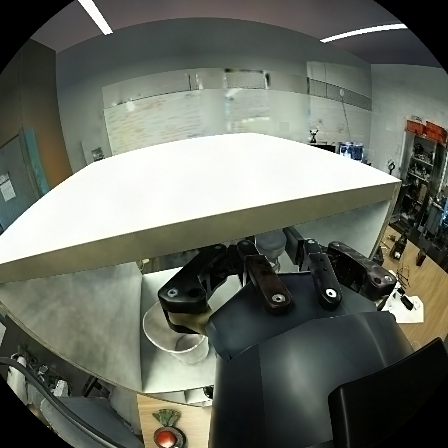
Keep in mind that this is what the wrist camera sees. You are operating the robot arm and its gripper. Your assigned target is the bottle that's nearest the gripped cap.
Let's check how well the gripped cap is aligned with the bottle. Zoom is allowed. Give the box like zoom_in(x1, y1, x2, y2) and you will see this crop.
zoom_in(210, 200, 310, 300)
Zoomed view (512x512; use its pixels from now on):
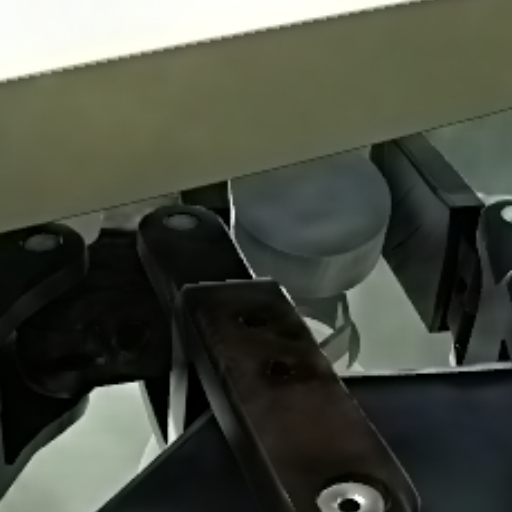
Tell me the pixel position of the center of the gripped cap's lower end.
(303, 235)
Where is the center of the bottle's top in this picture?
(295, 310)
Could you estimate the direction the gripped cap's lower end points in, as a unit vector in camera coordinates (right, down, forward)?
[0.07, 0.73, 0.68]
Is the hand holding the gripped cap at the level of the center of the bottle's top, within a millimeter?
No
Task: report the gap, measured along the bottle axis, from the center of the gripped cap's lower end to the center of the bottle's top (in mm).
22.4
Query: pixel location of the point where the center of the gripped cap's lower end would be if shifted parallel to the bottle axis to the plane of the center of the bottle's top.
(294, 326)
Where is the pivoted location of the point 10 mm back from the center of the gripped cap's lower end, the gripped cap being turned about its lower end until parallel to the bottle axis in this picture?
(307, 189)
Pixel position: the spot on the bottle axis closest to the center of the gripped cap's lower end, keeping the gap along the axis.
(304, 219)
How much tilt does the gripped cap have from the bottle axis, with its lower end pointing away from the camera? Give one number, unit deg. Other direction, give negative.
10
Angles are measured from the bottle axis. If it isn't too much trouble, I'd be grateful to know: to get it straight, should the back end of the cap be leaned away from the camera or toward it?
Away
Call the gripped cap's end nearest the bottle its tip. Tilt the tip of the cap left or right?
Right
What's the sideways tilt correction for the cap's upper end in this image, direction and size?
Left, 3°
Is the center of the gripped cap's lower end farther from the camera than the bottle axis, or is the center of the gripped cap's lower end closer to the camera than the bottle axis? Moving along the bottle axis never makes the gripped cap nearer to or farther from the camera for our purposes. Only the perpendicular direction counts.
Closer
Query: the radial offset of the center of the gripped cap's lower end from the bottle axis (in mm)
4.5
